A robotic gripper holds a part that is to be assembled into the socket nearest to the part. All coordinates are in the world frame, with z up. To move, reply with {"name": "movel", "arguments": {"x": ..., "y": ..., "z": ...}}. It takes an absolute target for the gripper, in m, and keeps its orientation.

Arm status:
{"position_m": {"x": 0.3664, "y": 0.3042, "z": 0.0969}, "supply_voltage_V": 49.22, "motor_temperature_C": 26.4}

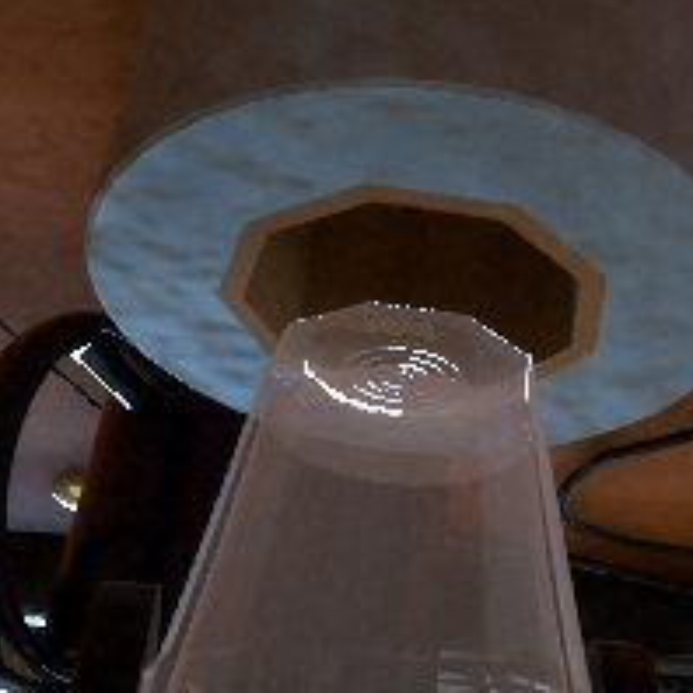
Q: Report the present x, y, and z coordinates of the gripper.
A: {"x": 0.3664, "y": 0.3042, "z": 0.0969}
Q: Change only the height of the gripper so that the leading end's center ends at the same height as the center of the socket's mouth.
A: {"name": "movel", "arguments": {"x": 0.3664, "y": 0.3042, "z": 0.0799}}
